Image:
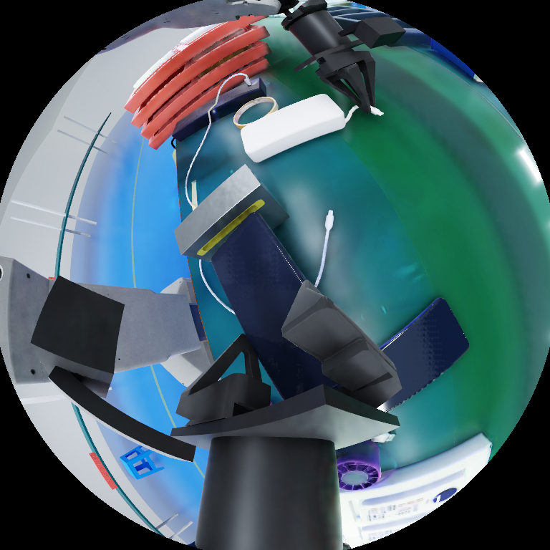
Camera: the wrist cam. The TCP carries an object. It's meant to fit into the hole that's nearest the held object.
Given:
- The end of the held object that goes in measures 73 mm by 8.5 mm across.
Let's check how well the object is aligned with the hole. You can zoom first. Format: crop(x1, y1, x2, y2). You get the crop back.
crop(120, 110, 430, 420)
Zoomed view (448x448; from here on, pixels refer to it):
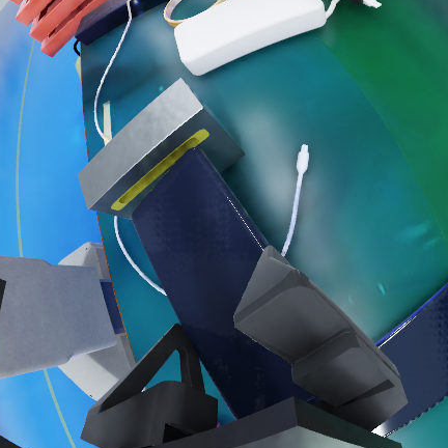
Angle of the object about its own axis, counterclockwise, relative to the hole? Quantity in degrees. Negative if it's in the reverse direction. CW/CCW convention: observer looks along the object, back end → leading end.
7
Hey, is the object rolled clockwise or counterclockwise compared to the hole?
counterclockwise
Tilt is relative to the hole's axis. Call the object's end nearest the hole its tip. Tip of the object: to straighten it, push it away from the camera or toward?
Toward
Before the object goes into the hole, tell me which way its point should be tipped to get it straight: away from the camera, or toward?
Toward
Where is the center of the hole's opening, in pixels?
(156, 171)
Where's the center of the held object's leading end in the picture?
(161, 182)
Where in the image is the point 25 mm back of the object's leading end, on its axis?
(176, 207)
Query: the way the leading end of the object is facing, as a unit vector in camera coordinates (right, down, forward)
[-0.49, -0.78, 0.39]
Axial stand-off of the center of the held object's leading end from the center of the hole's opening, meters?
0.0077 m
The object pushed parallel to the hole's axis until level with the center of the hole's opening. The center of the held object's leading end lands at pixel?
(157, 173)
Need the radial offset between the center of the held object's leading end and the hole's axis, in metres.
0.0029
